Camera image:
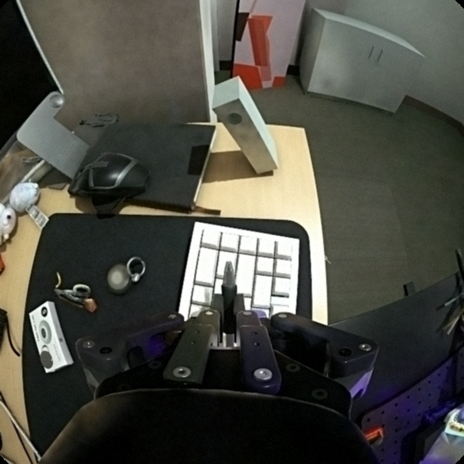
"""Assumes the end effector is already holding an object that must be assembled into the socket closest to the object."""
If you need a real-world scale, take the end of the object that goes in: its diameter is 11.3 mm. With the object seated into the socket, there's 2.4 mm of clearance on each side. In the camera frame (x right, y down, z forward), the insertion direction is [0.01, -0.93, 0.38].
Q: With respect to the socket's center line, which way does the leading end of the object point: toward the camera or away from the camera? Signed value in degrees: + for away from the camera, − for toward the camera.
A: -25
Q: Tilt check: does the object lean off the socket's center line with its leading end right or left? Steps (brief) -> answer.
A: Leading end at (228, 261)
50 mm back along its center line: (229, 326)
If it were straight, that would be at (227, 334)
The difference has a component of 2.0 px right
At about 1.43 px/mm, that's 2.0 / 1.43 = 1.4 mm
Its rear end leans asin(1.4 / 50) = 2° that way, so its leading end points left
So: Left
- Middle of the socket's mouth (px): (234, 119)
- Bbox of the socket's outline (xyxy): [226, 113, 242, 124]
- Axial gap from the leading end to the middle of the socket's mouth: 148.5 mm
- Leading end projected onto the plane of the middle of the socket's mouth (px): (232, 118)
